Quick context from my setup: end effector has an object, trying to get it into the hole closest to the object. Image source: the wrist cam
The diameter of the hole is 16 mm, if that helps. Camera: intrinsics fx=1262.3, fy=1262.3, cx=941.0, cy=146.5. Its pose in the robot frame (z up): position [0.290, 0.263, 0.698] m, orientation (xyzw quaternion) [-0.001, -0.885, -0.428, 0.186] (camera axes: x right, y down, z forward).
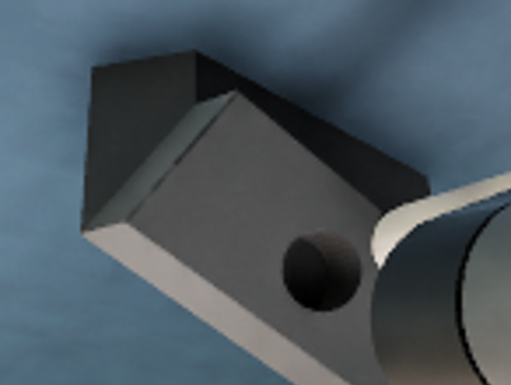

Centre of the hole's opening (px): (323, 270)
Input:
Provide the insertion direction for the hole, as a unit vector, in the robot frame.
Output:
[0.61, 0.64, -0.46]
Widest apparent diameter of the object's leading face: 73 px
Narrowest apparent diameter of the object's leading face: 65 px
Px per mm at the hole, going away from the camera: 5.0
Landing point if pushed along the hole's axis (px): (351, 257)
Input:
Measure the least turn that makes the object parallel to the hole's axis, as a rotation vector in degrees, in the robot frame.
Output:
[-1, 2, 1]
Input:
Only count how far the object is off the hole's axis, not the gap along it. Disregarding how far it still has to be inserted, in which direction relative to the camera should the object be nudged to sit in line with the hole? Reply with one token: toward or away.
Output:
toward
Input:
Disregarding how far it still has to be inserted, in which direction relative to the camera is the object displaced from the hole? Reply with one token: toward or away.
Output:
away
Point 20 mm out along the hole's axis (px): (383, 258)
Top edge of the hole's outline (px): (315, 229)
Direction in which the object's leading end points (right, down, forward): [-0.83, 0.19, 0.52]
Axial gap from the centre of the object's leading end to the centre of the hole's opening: 16.8 mm
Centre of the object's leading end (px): (401, 247)
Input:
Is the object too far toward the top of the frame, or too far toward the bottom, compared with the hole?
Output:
Too far toward the top
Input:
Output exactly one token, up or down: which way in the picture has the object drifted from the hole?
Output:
up
